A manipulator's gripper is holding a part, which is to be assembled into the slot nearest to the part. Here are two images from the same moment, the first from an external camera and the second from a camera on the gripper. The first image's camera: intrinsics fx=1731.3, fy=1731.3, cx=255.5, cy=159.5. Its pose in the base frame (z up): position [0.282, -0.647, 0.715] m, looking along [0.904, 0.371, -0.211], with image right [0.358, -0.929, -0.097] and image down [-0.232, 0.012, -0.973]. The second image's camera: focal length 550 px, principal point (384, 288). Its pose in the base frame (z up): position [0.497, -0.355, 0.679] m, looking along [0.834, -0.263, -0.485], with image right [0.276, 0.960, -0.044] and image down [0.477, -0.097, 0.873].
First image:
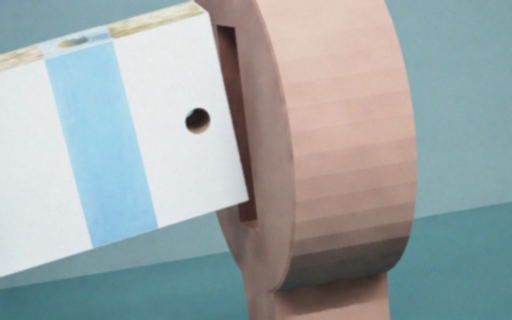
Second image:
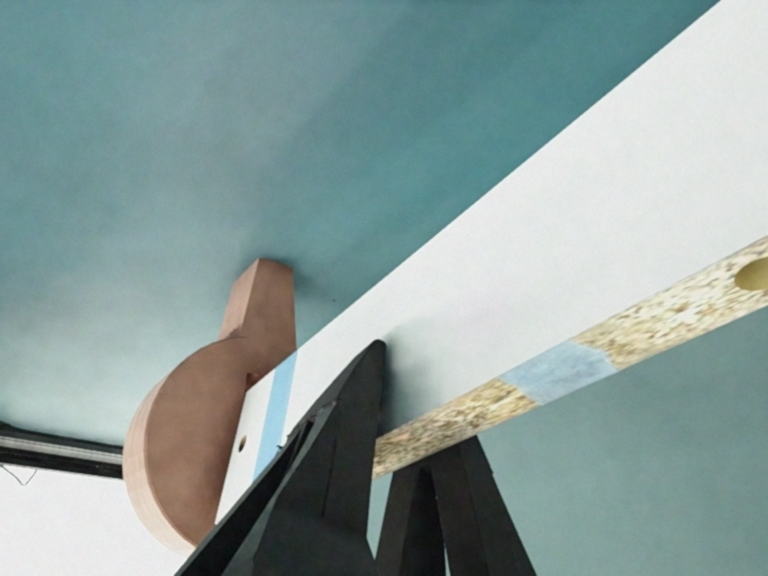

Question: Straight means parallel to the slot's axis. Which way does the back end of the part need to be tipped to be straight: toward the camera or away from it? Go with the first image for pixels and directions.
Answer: The back end needs to be tipped toward the camera.
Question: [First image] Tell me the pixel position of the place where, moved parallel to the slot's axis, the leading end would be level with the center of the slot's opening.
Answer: (239, 97)
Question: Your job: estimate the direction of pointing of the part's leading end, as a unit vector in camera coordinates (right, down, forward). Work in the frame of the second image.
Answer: [-0.60, 0.48, 0.64]
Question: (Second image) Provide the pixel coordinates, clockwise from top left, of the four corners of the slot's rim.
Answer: (246, 372), (284, 379), (274, 512), (231, 510)
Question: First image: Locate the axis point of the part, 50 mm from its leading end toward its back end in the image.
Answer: (38, 154)
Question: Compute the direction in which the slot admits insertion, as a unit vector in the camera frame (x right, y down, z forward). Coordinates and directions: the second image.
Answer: [-0.58, 0.37, 0.73]
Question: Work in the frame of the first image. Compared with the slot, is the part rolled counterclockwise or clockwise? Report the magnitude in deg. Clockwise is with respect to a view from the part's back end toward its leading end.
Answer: clockwise, 10°
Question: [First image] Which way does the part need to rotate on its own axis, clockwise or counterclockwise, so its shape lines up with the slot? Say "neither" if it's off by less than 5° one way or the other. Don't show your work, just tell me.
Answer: counterclockwise
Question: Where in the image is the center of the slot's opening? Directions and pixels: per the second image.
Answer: (260, 440)
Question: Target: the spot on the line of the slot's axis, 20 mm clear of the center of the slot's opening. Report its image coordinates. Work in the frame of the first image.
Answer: (165, 138)
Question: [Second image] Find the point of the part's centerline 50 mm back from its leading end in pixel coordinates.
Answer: (316, 415)
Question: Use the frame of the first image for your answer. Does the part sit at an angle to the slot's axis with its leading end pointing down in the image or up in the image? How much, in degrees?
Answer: up, 8°
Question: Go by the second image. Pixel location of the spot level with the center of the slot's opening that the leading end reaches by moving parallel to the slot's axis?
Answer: (244, 460)
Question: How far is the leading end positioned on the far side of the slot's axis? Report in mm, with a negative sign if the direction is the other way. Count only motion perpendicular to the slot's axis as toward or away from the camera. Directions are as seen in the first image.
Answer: -6.8
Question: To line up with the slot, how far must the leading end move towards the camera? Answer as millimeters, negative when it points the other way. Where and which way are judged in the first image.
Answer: -6.8
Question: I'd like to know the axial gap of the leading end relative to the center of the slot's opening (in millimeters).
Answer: 5.2 mm
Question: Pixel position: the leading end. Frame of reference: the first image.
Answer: (220, 100)
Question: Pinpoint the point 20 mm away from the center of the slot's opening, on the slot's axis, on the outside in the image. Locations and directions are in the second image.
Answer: (281, 431)
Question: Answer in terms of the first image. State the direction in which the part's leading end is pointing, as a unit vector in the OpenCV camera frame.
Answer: [0.93, -0.28, 0.22]
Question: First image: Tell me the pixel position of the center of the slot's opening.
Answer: (237, 127)
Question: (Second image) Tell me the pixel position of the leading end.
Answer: (250, 458)
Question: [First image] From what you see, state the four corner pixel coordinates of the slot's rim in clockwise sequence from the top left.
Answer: (216, 24), (234, 27), (259, 232), (240, 222)
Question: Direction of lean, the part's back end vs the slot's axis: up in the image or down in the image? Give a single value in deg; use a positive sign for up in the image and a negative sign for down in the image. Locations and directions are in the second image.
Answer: 6
